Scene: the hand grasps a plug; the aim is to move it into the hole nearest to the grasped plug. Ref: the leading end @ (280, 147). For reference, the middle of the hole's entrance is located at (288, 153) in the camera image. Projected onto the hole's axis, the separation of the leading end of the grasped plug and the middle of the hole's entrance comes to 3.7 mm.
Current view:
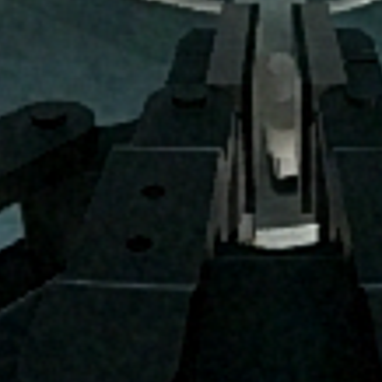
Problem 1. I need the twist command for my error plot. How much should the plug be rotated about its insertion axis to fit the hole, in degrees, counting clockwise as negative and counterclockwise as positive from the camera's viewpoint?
-8°
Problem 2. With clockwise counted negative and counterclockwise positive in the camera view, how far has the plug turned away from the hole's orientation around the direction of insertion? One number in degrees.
+8°
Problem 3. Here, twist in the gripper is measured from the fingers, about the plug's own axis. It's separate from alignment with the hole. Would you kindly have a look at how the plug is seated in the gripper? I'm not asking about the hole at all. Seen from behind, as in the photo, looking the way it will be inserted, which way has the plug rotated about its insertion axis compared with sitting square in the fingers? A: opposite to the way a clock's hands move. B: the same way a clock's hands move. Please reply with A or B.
A
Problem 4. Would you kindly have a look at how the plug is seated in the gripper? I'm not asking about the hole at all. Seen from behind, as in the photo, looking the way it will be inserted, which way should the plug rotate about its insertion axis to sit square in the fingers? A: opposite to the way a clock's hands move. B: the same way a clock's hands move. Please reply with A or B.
B
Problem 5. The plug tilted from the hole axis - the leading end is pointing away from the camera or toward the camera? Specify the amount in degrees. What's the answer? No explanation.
toward, 2°
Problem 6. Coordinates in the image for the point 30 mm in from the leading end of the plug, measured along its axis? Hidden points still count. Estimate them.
(280, 82)
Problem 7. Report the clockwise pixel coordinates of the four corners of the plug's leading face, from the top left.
(262, 122), (284, 117), (299, 172), (277, 178)
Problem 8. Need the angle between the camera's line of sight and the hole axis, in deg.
19°
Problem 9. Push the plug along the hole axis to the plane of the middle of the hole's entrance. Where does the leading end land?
(281, 153)
